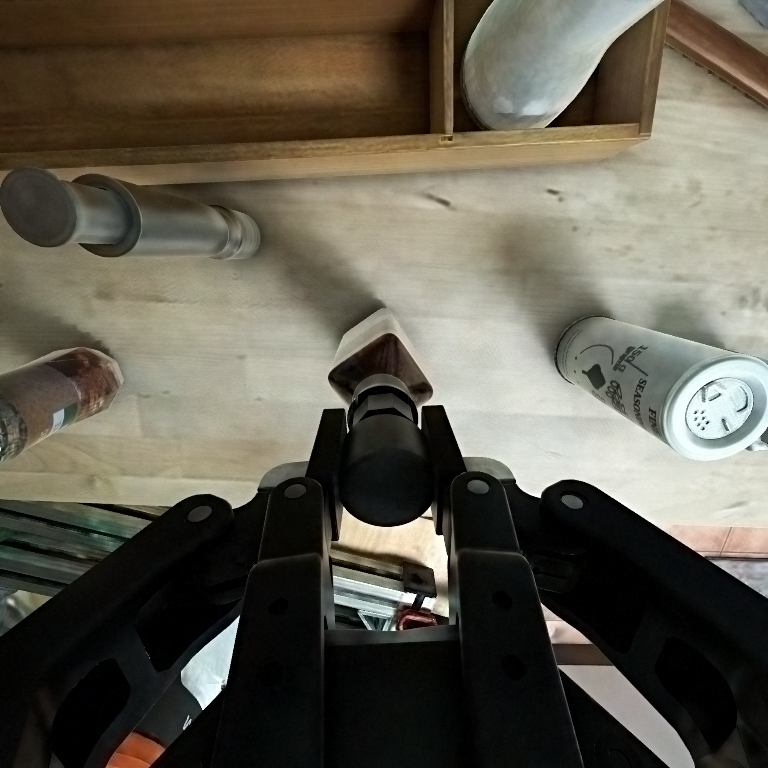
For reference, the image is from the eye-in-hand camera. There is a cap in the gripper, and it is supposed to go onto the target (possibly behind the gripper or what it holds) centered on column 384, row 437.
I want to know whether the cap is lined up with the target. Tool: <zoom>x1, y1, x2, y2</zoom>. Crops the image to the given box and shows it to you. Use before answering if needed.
<zoom>300, 370, 460, 530</zoom>
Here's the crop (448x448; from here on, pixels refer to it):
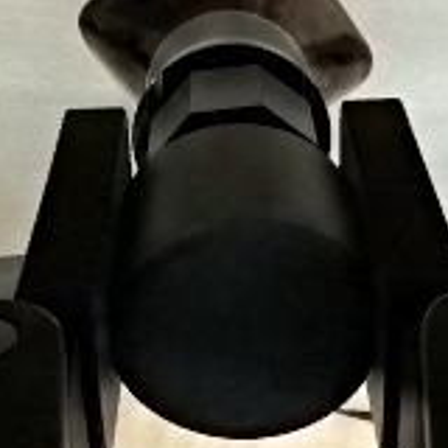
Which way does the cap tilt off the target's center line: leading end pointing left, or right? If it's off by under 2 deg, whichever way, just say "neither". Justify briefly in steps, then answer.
Leading end at (239, 227)
10 mm back along its center line: (241, 285)
If it were straight, that would be at (241, 274)
The difference has a component of 0.9 px left
At about 9.75 px/mm, that's 0.9 / 9.75 = 0.1 mm
Its back end leans asin(0.1 / 10) = 1° that way, so its leading end points right
So: neither
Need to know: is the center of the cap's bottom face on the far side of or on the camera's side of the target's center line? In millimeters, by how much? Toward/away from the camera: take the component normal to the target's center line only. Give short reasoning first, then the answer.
Leading end at (239, 227), target at (235, 188)
Gap along the axis ≈ 10.1 mm
Pushed straight on, it lands at (237, 187)
Its miss has a component of 1.2 px towards the camera
Scale that way ≈ 7.55 px/mm
Offset = 1.2 / 7.55 = 0.2 mm
So: camera's side, 0.2 mm
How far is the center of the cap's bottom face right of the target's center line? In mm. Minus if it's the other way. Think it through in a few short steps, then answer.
Leading end at (239, 227), target at (235, 188)
Gap along the axis ≈ 10.1 mm
Pushed straight on, it lands at (237, 187)
Its miss has a component of 1.5 px right
Scale that way ≈ 8.34 px/mm
Offset = 1.5 / 8.34 = 0.2 mm
So: 0.2
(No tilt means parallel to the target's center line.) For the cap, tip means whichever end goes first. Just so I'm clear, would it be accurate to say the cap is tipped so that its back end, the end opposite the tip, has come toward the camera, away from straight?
No
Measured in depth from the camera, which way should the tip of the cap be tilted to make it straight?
Away from the camera
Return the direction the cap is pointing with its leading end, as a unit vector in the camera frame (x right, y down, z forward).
[-0.02, -0.44, 0.90]
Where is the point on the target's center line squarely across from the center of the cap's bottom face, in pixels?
(237, 229)
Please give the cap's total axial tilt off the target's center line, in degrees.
7 deg
